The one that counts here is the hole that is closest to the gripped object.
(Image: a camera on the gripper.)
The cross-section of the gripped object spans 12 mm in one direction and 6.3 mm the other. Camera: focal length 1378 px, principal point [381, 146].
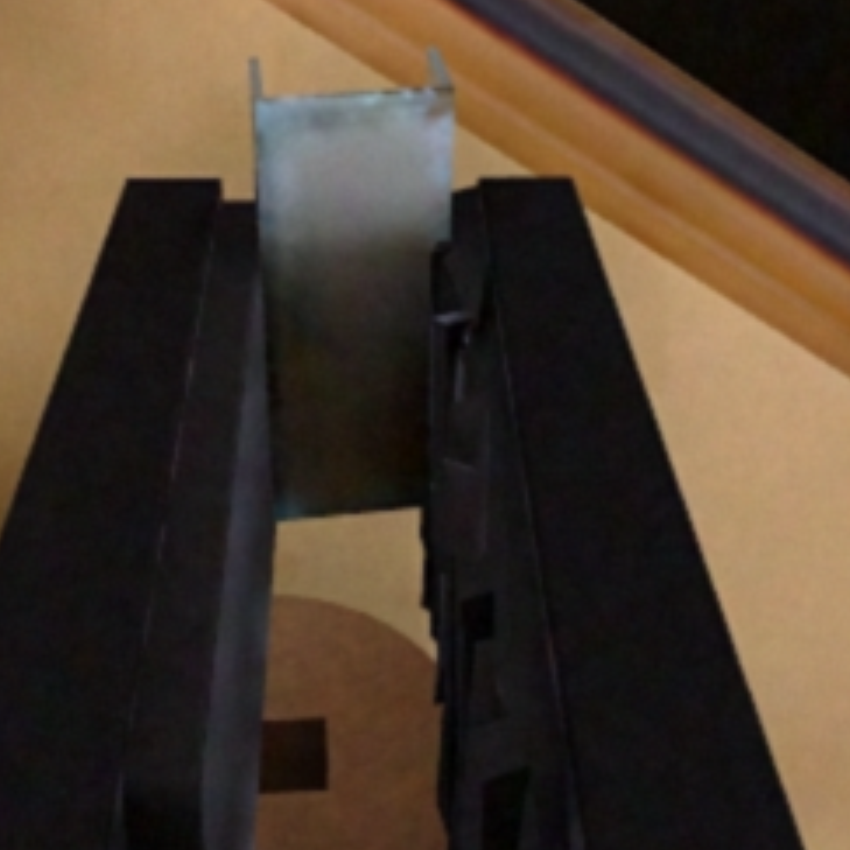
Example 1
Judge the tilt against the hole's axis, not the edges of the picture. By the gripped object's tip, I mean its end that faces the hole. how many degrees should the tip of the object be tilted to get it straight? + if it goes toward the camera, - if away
+4°
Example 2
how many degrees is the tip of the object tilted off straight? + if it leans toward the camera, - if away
-4°
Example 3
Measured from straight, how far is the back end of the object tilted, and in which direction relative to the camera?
4°, toward the camera
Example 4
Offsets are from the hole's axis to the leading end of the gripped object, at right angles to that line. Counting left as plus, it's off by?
-8.9 mm
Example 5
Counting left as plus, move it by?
8.9 mm
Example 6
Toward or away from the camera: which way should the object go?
Toward the camera
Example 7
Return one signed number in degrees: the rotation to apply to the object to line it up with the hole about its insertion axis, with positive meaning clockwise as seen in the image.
4
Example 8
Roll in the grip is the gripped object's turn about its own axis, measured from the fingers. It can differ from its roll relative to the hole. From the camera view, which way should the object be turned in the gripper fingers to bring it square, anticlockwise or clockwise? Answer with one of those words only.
clockwise
